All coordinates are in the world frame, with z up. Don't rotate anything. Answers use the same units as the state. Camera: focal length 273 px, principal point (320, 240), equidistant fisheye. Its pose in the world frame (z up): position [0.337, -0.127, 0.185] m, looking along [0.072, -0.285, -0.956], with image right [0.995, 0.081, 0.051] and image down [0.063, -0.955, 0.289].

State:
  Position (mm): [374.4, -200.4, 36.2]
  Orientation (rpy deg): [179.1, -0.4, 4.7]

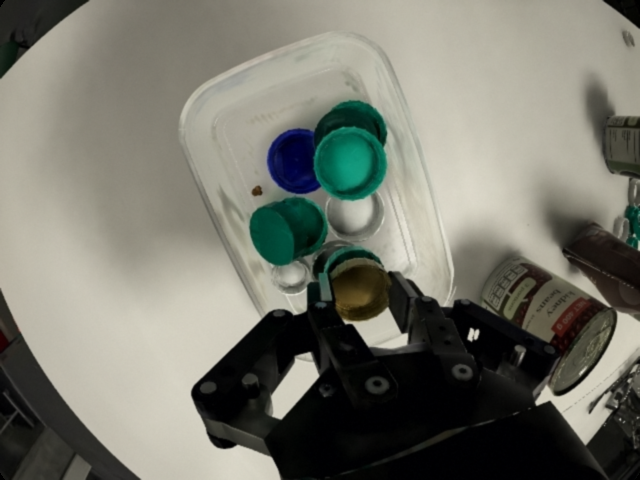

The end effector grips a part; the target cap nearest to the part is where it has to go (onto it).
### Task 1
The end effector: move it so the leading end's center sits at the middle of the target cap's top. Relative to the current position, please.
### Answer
[0.0, 0.1, -8.3]
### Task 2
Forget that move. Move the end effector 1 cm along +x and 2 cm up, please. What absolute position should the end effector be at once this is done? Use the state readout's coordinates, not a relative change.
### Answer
[384.4, -200.4, 56.2]
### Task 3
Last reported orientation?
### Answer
[179.1, -0.4, 4.7]
